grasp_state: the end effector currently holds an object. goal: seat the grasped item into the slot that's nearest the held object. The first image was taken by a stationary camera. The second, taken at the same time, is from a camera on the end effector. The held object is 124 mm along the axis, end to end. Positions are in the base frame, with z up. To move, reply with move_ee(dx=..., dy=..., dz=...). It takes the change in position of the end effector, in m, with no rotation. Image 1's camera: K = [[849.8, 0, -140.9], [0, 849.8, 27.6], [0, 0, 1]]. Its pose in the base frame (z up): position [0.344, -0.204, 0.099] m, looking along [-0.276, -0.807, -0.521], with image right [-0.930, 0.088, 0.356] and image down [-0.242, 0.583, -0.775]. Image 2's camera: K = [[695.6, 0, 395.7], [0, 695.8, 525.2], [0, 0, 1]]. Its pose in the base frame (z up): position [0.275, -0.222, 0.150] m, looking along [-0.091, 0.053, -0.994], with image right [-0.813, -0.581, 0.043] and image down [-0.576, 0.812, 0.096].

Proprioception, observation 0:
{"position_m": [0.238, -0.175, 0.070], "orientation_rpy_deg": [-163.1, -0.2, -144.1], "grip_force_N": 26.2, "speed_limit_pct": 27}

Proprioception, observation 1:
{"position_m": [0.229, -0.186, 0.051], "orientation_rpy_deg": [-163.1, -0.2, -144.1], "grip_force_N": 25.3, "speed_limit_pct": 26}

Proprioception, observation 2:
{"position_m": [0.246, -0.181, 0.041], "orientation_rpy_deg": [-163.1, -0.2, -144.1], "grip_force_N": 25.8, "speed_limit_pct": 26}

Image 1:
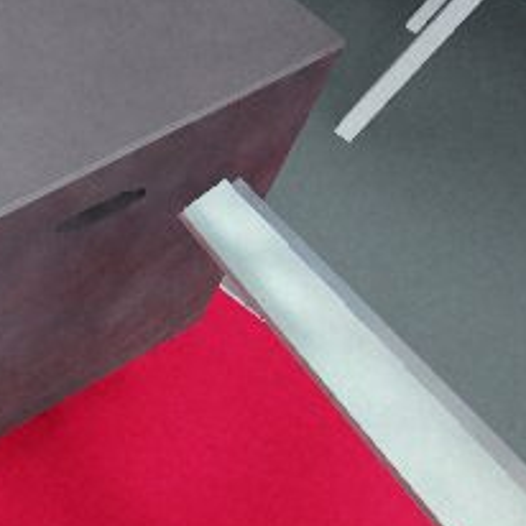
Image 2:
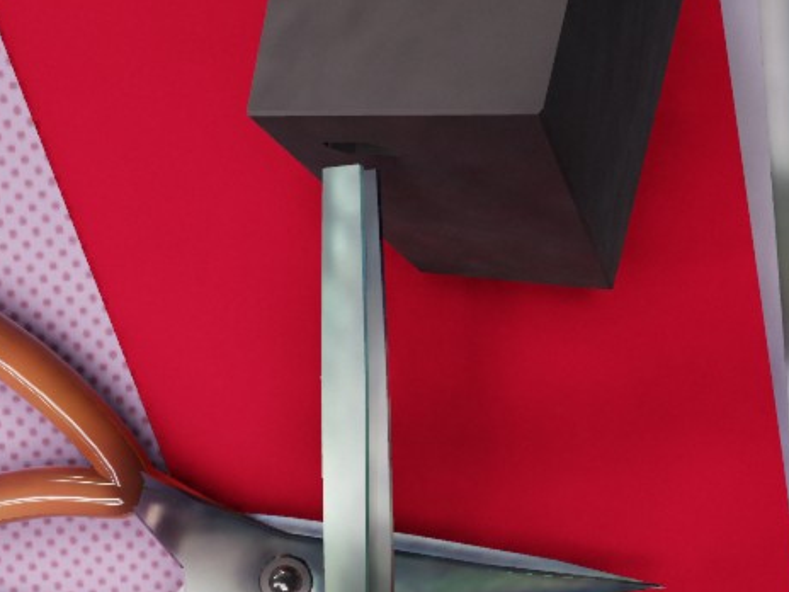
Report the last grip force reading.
25.8 N

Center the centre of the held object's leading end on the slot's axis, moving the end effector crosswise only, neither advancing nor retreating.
move_ee(dx=0.000, dy=0.000, dz=-0.009)

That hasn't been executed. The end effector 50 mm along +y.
move_ee(dx=0.000, dy=0.050, dz=0.000)

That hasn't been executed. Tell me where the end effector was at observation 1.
[0.229, -0.186, 0.051]
